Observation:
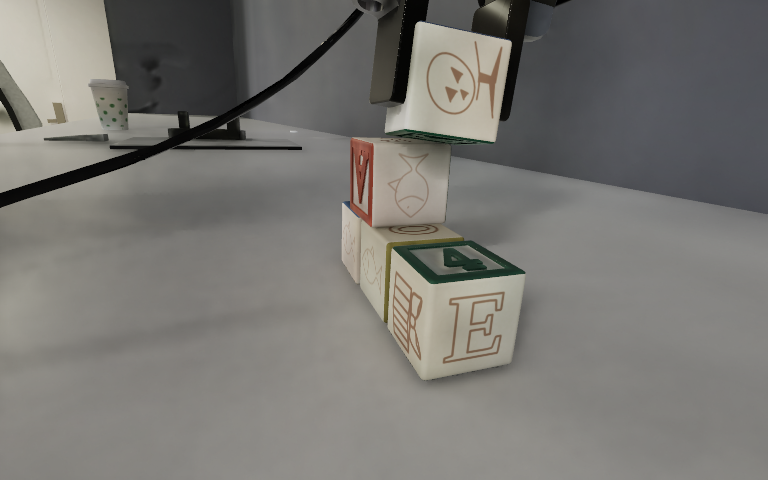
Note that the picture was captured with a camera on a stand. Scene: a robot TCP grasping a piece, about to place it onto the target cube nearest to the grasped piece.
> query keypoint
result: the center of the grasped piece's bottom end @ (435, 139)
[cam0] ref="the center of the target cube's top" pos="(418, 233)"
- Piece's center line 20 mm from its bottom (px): (444, 76)
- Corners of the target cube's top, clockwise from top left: (371, 229), (445, 224), (466, 236), (386, 242)
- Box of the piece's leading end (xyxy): [383, 130, 496, 145]
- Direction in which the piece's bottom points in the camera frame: [-0.12, 0.97, 0.19]
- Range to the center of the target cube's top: 14.1 cm
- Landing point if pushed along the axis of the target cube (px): (428, 232)
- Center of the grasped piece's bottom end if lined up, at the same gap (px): (424, 139)
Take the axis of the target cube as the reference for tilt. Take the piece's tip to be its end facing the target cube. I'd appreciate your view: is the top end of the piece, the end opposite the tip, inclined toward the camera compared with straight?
No
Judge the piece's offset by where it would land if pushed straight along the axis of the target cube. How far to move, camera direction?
2.0 mm toward the camera.
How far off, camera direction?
2.0 mm too far from the camera.
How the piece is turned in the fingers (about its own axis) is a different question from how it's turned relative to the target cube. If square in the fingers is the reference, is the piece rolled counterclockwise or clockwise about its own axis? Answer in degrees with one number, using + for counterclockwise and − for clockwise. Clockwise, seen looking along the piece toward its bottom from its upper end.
-9
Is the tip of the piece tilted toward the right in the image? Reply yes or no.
no
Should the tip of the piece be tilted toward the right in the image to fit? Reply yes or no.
yes
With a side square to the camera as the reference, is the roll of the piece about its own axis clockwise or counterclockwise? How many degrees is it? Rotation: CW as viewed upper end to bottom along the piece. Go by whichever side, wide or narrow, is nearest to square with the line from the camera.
19° counterclockwise
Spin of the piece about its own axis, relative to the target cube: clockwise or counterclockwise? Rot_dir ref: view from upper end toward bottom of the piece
Clockwise
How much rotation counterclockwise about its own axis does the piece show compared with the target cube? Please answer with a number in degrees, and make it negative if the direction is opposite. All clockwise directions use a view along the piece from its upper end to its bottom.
-8
